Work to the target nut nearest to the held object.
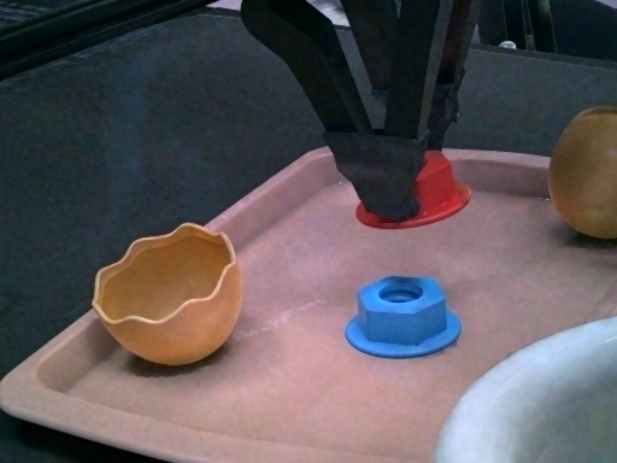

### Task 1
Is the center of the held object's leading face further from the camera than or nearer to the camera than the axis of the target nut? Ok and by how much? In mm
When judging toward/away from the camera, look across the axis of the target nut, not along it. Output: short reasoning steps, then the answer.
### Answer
Lower end at (413, 207), target nut at (400, 292)
Gap along the axis ≈ 21.8 mm
Pushed straight on, it lands at (417, 274)
Its miss has a component of 17.3 px further from the camera
Scale that way ≈ 1.42 px/mm
Offset = 17.3 / 1.42 = 12.2 mm
So: 12.2 mm further

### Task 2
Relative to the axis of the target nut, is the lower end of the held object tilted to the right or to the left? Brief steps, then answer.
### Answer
Lower end at (413, 207)
10 mm back along its center line: (407, 175)
If it were straight, that would be at (412, 175)
The difference has a component of 4.2 px to the left
At about 3.44 px/mm, that's 4.2 / 3.44 = 1.2 mm
Its upper end leans asin(1.2 / 10) = 7° that way, so its lower end points to the right
So: right

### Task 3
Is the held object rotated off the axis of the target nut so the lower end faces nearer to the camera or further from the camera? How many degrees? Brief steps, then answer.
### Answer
If it were straight, the held object would be seen about 68° from end-on
It's seen about 69° from end-on
Its upper end leans 69 - 68 = 1° further from the camera, so its lower end points nearer to the camera
So: 1° nearer

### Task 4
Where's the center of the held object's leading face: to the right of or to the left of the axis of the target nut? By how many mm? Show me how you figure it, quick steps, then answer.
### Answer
Lower end at (413, 207), target nut at (400, 292)
Gap along the axis ≈ 21.8 mm
Pushed straight on, it lands at (417, 274)
Its miss has a component of 18.2 px to the right
Scale that way ≈ 3.39 px/mm
Offset = 18.2 / 3.39 = 5.4 mm
So: 5.4 mm right
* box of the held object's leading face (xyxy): [356, 184, 471, 231]
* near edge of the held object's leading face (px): (415, 228)
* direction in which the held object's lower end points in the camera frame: [0.20, 0.91, 0.36]
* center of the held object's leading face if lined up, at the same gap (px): (396, 224)
